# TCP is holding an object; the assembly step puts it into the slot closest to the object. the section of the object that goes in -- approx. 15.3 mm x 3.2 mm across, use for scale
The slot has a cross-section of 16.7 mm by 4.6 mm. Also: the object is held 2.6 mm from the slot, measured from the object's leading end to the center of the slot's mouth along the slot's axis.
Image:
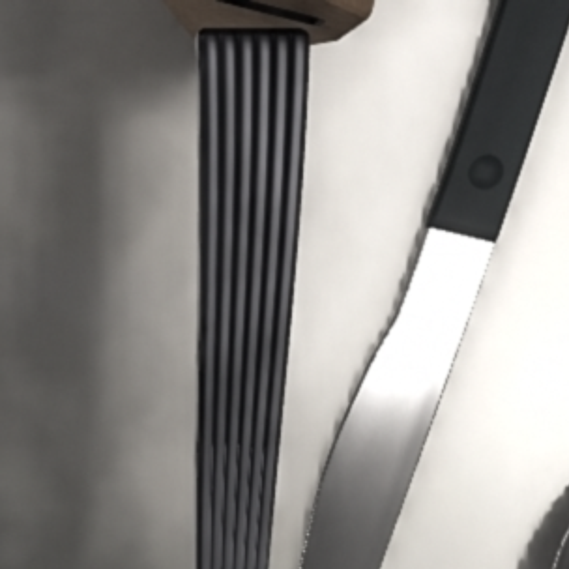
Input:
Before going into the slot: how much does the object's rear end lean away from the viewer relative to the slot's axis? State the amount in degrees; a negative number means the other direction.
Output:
0

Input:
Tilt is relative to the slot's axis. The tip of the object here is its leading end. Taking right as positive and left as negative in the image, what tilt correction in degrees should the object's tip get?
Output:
13°

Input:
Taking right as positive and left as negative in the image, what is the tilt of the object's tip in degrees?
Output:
-13°

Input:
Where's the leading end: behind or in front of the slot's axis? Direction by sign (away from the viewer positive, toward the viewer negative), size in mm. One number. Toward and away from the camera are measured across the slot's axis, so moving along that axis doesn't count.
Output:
-0.4

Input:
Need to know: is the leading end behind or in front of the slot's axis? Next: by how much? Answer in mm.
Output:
0.4 mm in front

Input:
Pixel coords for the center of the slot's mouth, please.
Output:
(257, 7)

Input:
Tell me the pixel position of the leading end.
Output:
(253, 27)

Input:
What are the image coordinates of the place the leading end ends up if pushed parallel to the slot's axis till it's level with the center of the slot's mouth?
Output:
(258, 6)

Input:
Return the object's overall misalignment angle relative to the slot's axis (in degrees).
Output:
13
